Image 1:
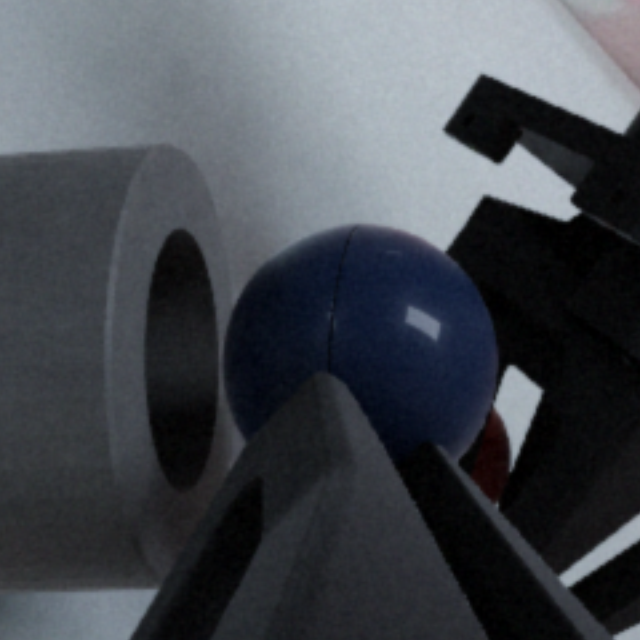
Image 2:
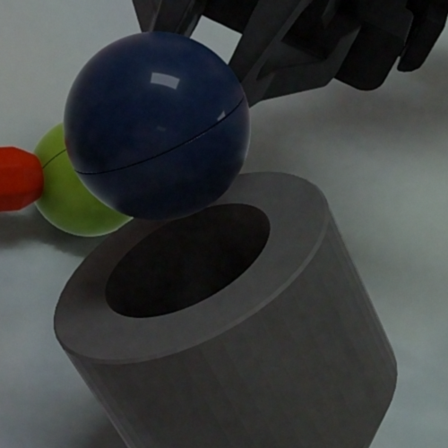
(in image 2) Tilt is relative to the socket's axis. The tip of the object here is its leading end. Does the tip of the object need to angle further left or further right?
Further right
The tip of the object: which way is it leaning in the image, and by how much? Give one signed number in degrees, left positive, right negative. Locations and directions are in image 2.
3°
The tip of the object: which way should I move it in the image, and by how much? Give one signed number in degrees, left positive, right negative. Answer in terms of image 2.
-3°
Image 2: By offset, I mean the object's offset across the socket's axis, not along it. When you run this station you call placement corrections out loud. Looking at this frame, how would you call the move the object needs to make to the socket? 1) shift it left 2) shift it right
1
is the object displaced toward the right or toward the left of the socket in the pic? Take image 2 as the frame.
toward the right
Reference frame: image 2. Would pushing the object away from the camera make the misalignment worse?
Yes
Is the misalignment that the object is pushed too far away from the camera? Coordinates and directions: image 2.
Yes
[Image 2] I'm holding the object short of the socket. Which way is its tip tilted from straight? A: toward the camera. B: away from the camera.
A
